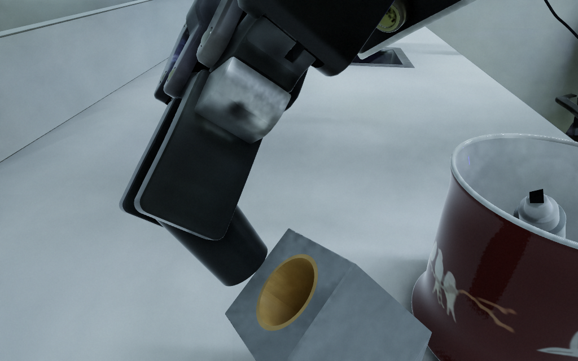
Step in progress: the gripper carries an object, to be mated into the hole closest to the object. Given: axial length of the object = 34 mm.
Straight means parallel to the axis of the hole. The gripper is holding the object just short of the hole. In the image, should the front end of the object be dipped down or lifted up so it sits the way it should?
up
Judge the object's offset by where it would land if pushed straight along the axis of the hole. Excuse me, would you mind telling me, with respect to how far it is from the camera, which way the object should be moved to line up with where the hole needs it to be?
Nearer the camera
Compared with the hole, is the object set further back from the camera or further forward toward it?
Further back
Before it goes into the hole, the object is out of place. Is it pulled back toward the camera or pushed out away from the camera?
Pushed out
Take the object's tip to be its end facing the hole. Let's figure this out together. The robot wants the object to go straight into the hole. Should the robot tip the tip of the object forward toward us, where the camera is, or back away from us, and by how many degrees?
Back away from us, 2 degrees.
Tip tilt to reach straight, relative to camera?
2° away from the camera.
